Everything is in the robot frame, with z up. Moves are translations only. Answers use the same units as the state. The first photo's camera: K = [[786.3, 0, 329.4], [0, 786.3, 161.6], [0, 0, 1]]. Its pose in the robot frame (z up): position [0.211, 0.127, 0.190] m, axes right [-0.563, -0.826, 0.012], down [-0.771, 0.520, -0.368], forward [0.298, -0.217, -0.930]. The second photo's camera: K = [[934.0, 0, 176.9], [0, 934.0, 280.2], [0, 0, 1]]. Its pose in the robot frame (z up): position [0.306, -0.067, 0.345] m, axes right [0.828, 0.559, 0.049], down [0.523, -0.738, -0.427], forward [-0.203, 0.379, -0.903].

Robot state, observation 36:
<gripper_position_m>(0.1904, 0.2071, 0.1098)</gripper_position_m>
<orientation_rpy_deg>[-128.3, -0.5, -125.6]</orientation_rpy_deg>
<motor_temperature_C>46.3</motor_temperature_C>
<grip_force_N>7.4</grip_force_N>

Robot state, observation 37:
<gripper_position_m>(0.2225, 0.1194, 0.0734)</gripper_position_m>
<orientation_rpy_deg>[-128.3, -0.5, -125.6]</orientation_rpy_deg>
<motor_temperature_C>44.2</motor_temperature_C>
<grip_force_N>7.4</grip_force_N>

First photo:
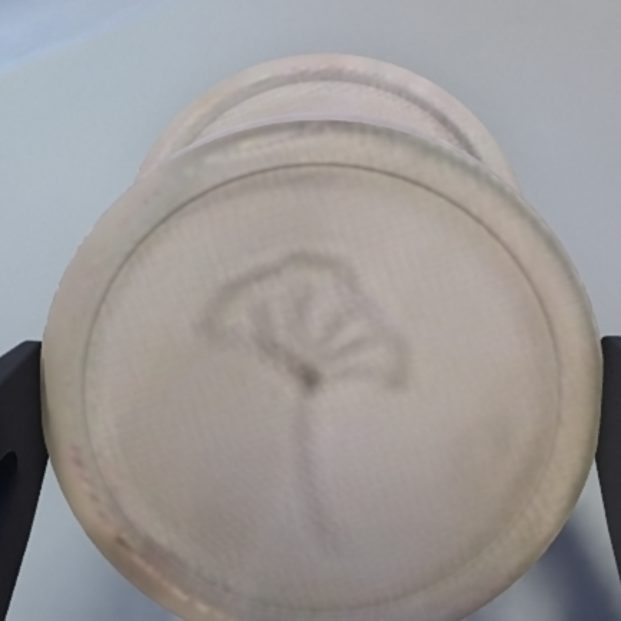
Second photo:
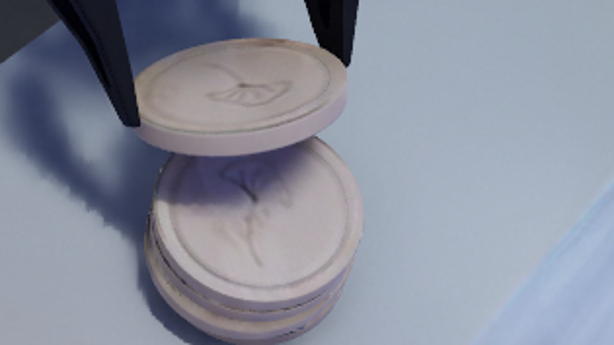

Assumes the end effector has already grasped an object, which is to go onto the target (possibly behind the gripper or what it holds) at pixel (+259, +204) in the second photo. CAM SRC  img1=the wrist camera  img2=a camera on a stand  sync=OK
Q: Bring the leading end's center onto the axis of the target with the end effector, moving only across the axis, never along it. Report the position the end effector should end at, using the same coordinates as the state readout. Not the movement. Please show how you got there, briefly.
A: Now at (0.2225, 0.1194, 0.0734)
Move by (0.0238, -0.0173, 0.0000)
x: 0.2225 + 0.0238 = 0.2463
y: 0.1194 - 0.0173 = 0.1021
z: 0.0734 + 0.0000 = 0.0734
Answer: (0.2463, 0.1021, 0.0734)

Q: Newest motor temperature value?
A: 44.2 C
